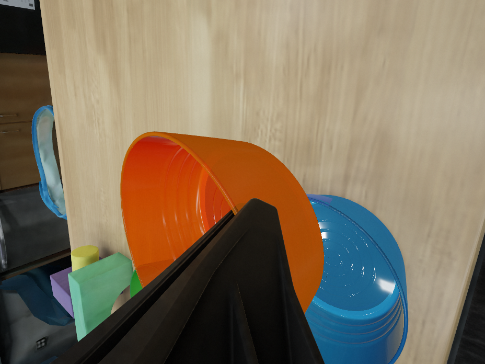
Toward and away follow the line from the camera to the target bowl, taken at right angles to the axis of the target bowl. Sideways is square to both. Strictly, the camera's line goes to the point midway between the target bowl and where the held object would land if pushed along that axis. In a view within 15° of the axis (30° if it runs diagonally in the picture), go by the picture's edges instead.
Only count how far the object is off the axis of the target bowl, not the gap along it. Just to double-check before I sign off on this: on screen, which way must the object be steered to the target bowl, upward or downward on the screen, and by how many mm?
Downward, 44 mm
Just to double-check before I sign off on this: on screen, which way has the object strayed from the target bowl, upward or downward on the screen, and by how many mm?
Upward, 44 mm
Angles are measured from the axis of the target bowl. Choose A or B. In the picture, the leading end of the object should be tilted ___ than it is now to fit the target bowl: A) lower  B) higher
B
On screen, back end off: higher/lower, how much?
Higher, 4°
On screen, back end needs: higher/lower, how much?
Lower, 4°
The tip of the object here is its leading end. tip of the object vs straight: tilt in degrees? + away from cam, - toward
-8°
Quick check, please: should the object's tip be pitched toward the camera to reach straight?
No
